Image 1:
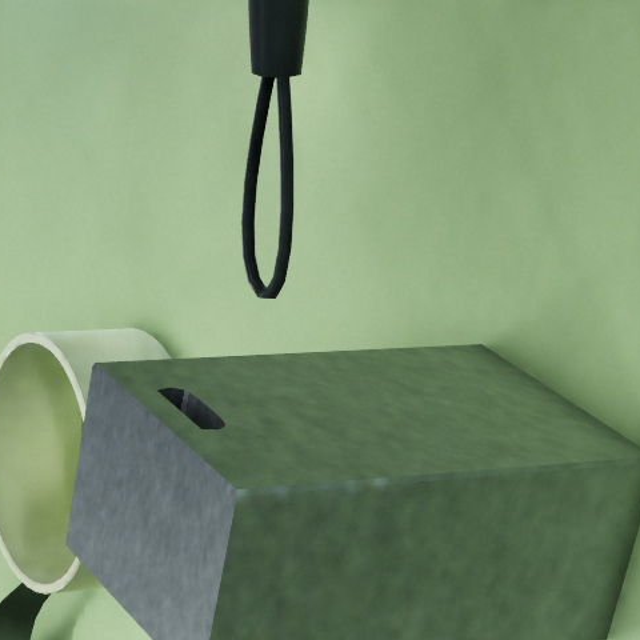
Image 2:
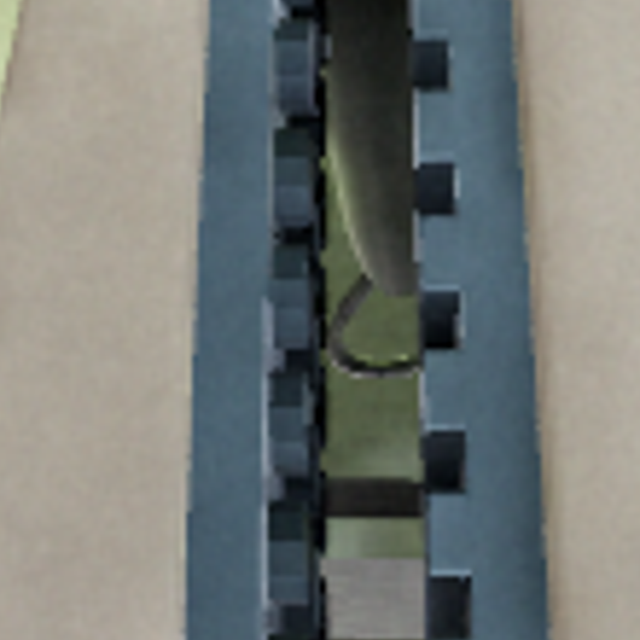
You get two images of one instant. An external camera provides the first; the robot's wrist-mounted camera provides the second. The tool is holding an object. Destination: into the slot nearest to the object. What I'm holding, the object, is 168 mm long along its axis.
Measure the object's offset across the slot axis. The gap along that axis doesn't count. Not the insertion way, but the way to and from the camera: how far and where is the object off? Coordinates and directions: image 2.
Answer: 6.1 mm too far from the camera
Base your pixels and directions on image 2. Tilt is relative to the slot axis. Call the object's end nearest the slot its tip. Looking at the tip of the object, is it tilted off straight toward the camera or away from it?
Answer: Away
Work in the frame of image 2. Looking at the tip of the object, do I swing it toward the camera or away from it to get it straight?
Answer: Toward
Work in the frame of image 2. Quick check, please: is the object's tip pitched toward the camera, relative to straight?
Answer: No
